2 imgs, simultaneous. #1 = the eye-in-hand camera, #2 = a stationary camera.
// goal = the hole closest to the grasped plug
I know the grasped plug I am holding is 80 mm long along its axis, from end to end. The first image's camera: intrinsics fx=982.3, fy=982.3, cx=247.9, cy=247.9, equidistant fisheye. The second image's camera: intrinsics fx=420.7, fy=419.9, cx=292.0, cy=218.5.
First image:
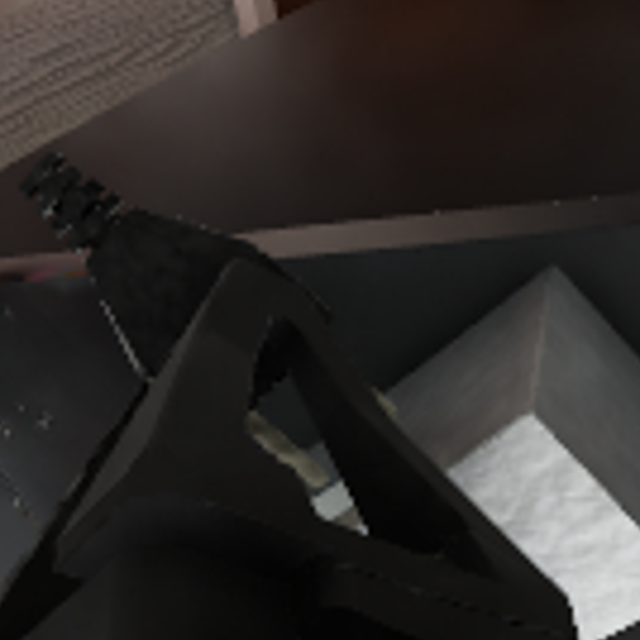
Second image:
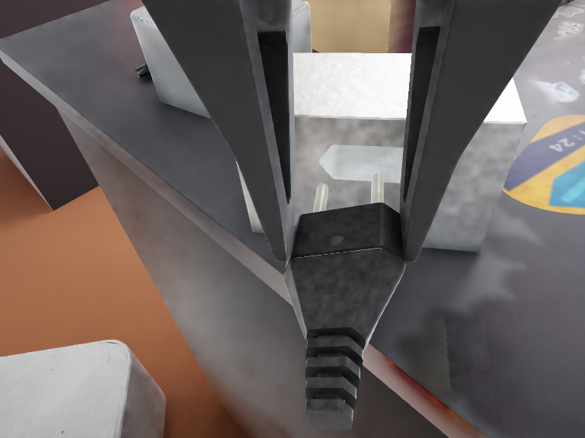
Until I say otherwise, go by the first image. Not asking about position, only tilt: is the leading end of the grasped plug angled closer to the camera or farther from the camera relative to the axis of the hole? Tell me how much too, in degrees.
Farther, 1°

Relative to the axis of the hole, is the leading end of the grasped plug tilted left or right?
Right

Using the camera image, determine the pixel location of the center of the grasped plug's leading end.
[358, 451]

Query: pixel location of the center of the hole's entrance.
[342, 494]

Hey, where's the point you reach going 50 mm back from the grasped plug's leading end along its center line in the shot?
[158, 278]

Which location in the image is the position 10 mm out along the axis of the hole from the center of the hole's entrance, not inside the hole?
[306, 459]

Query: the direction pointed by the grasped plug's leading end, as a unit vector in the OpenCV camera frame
[0.75, 0.66, 0.05]

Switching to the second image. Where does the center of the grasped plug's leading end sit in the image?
[349, 180]

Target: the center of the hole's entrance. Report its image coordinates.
[370, 164]

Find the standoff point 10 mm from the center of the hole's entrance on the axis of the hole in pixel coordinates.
[368, 183]

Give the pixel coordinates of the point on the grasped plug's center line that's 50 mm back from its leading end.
[339, 300]

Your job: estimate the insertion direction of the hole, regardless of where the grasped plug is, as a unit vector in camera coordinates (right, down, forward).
[0.20, -0.72, 0.67]

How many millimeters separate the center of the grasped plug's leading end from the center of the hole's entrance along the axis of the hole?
3.8 mm

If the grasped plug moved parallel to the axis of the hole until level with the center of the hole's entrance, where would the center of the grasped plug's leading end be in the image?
[350, 173]

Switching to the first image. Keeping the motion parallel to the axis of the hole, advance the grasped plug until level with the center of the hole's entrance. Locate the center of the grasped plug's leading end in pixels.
[372, 465]

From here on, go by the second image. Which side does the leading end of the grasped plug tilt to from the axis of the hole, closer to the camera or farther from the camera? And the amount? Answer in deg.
Farther, 3°

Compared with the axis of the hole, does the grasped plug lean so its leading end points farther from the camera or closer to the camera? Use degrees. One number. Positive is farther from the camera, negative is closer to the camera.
3
